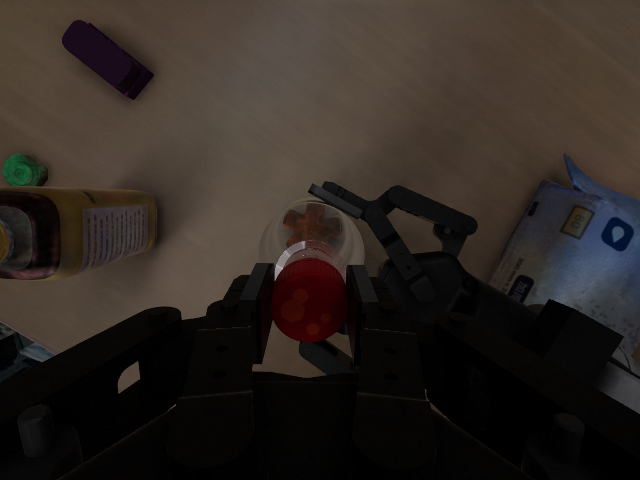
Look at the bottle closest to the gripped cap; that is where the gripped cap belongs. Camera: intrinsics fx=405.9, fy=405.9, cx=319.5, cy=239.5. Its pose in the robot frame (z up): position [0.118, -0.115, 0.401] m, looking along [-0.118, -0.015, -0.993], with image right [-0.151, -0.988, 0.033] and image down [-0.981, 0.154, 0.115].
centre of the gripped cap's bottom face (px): (309, 292)
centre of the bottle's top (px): (309, 283)
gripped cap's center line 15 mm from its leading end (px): (309, 308)
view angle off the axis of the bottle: 13°
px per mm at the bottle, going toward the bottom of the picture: 2.3
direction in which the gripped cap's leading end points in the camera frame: [-0.02, -0.28, 0.96]
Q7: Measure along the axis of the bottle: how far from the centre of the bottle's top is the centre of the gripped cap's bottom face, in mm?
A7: Can't tell exactly when looking along the axis: probably 4 to 22 mm. A side view would help.
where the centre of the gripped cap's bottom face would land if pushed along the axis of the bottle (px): (309, 288)
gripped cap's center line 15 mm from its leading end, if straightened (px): (310, 302)
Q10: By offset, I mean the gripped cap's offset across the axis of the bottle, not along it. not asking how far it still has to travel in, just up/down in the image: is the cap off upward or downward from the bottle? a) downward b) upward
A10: a
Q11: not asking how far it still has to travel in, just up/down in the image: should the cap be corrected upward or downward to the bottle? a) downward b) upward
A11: b
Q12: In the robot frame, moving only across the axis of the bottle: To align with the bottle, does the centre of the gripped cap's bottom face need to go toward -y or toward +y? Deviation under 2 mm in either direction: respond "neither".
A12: neither
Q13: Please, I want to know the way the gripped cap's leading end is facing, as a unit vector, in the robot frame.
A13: [0.16, -0.03, -0.99]
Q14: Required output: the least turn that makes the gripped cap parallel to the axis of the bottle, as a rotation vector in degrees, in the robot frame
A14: [2, 9, 0]
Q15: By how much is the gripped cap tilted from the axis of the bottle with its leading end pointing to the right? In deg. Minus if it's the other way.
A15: 0
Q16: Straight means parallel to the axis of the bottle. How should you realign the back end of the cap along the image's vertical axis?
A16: Tilt it up
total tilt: 10°
